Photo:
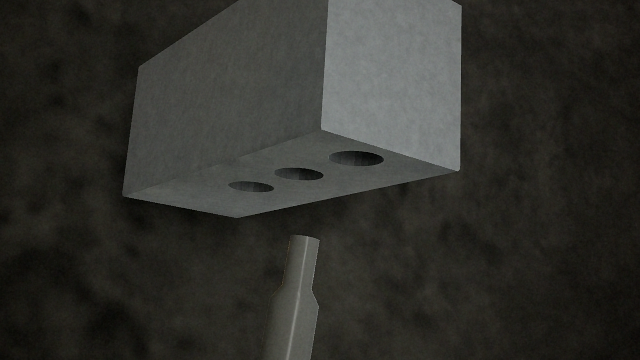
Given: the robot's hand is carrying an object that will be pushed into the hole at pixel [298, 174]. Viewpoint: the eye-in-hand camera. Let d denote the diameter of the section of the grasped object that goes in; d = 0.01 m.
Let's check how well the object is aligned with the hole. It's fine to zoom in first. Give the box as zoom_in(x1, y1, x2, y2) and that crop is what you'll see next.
zoom_in(130, 50, 440, 360)
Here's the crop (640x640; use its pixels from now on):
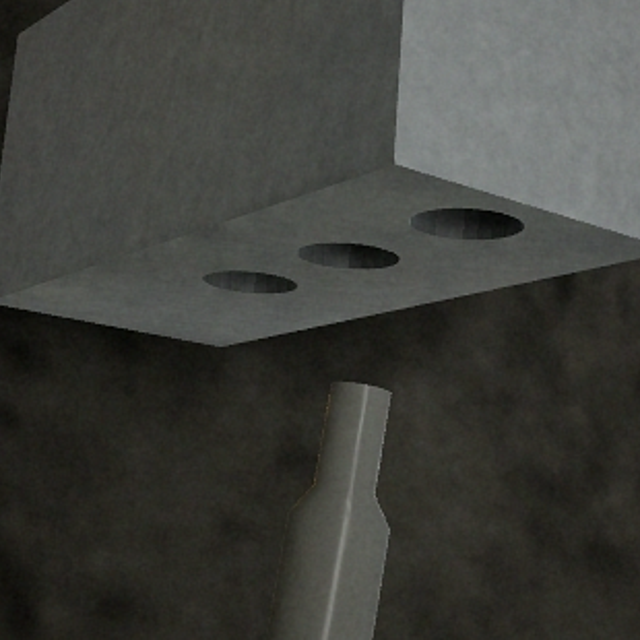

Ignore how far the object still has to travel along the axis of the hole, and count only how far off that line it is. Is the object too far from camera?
No

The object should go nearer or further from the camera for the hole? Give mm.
Further, 7.7 mm.

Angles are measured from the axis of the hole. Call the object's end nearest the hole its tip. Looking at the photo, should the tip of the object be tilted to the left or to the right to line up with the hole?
To the left.

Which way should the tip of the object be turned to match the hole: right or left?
Left

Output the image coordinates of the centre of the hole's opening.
(348, 256)

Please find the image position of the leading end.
(361, 388)

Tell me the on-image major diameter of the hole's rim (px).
104 px

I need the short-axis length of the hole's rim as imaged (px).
26 px

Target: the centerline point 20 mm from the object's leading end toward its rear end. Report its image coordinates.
(326, 592)

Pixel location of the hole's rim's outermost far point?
(347, 269)

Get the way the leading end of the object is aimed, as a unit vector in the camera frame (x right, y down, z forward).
[0.16, -0.96, 0.22]

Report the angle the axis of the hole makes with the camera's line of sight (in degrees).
76°

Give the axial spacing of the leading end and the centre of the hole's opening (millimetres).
15.3 mm

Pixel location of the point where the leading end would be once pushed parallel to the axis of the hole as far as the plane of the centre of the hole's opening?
(370, 239)

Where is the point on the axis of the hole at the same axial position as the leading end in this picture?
(338, 398)

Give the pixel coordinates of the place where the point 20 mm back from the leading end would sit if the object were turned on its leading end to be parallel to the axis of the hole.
(348, 595)

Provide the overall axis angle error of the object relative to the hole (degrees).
6°
